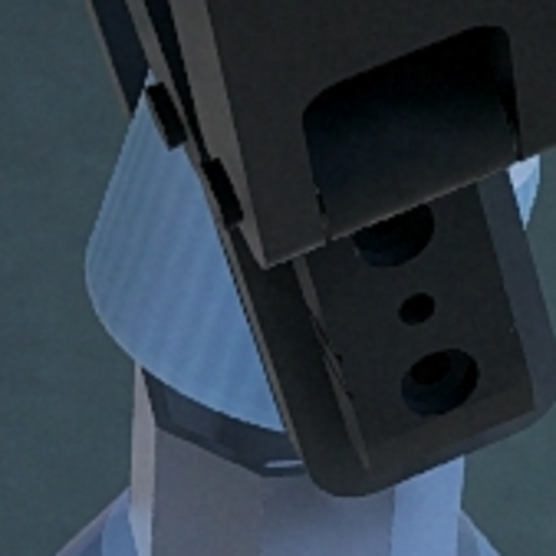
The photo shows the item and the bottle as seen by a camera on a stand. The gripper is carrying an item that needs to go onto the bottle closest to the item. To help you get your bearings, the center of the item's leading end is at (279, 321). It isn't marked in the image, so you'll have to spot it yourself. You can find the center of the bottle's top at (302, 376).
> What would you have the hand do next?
Tilt the item's upper end 13 degrees left and 4 degrees closer to the camera, pivoting on its leading end. Shift the item 2 mm right and 1 mm farther from the camera. Then slide it straight on.
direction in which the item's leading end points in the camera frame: [-0.31, 0.80, 0.52]
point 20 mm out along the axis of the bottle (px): (315, 180)
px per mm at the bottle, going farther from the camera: 7.1
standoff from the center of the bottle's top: 7 mm
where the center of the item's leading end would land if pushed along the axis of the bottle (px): (276, 384)
